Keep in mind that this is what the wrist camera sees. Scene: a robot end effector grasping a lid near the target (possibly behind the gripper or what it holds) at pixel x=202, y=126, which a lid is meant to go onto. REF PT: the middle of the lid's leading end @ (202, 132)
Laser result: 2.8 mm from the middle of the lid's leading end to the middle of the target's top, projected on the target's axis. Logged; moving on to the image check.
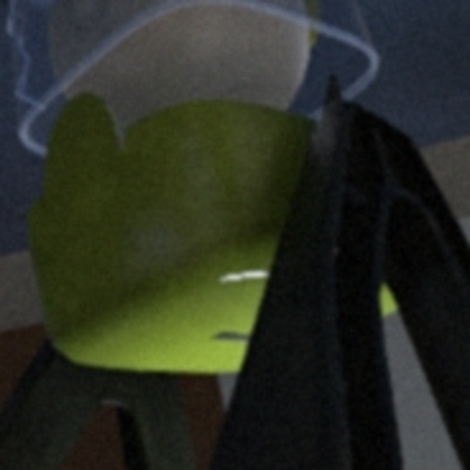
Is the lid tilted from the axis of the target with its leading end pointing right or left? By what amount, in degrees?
right, 1.6 degrees

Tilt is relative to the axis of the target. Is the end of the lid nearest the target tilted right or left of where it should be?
right

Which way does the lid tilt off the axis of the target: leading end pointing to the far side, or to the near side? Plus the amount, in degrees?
far side, 1.6 degrees

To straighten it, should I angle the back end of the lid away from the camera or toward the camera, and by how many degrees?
Away from the camera, 1.6 degrees

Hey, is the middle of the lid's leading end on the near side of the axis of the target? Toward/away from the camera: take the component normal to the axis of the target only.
yes

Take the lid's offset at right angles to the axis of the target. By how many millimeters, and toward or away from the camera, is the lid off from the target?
3.8 mm toward the camera.

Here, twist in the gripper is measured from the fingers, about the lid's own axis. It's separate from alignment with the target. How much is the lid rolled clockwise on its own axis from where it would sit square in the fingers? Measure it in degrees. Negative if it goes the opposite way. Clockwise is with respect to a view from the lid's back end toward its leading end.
-0.7
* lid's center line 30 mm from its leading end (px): (241, 331)
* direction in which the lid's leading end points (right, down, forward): [-0.16, -0.88, 0.44]
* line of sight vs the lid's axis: 62.5 degrees
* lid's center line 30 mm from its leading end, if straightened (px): (248, 332)
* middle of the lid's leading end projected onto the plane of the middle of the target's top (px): (198, 115)
